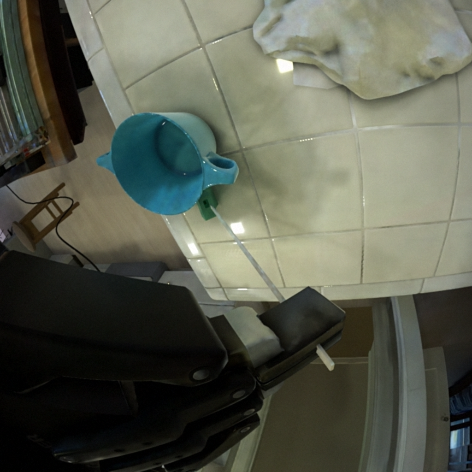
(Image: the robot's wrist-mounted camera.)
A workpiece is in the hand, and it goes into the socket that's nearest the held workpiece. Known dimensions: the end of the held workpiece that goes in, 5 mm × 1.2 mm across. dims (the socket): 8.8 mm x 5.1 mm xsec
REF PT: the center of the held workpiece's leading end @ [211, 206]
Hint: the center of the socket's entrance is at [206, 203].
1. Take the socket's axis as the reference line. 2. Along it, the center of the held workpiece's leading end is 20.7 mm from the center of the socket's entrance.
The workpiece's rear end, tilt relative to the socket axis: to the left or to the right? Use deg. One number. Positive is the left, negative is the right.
4
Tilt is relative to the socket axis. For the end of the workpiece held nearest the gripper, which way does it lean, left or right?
left
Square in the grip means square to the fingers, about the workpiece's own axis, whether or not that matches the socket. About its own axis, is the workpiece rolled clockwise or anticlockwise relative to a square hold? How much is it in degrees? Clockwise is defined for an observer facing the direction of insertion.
Hard to tell from this view: somewhere between 44 degrees clockwise and 6 degrees anticlockwise. A closer look or another angle would help.
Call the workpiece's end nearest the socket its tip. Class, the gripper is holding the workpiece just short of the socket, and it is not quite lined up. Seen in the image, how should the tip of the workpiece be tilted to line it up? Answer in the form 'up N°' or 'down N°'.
down 2°
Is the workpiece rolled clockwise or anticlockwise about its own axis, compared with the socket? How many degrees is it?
Unclear from this view: somewhere between 16 degrees clockwise and 34 degrees anticlockwise. A closer look or another angle would help.
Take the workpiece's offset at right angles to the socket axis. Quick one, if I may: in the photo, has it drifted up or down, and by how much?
Up, 2.6 mm
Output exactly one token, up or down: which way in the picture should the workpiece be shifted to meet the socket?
down
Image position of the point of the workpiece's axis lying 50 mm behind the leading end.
[225, 224]
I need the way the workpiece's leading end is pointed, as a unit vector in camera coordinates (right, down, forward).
[-0.30, -0.39, 0.87]
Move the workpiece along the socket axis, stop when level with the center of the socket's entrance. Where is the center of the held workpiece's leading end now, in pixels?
[205, 201]
